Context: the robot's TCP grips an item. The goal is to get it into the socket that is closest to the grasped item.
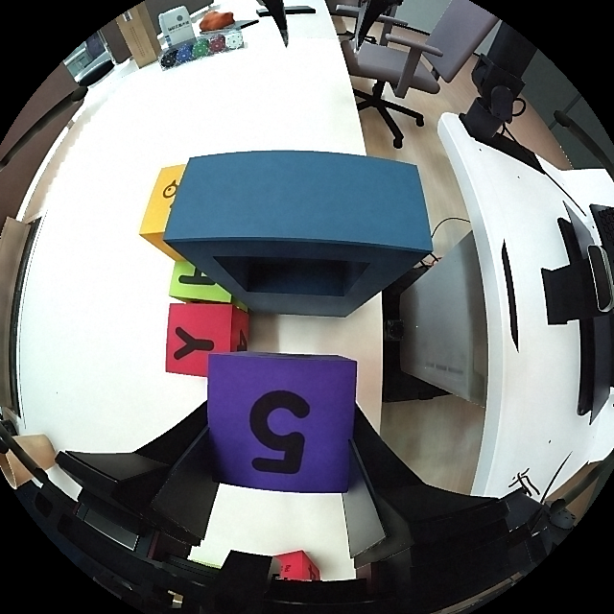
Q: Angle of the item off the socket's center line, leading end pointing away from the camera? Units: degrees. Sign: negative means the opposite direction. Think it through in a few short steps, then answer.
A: If it were straight, the item would be seen about 92° from end-on
It's seen about 93° from end-on
Its rear end leans 93 - 92 = 1° farther from the camera, so its leading end points closer to the camera
Answer: -1

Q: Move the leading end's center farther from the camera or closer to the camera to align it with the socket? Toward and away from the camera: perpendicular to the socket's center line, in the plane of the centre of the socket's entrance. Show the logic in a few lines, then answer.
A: Leading end at (286, 355), socket at (292, 280)
Gap along the axis ≈ 30.7 mm
Pushed straight in, it lands at (291, 284)
Its miss has a component of 4.6 px farther from the camera
Scale that way ≈ 0.62 px/mm
Offset = 4.6 / 0.62 = 7.4 mm
Answer: closer

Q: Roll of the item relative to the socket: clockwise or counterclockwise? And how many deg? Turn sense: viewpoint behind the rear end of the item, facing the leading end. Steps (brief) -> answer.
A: Across its leading end, its midline runs from (230, 351) to (345, 357)
Matched to the socket, that would run from (230, 352) to (345, 357)
So it's rolled about 1° counterclockwise
Answer: counterclockwise, 1°
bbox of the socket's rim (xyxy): [211, 256, 370, 296]
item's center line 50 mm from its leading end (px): (284, 462)
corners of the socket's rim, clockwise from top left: (211, 256), (370, 262), (344, 296), (246, 291)
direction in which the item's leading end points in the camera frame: [0.03, -0.99, 0.16]
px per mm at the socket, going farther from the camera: 0.7
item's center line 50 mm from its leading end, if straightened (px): (282, 462)
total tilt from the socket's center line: 1°
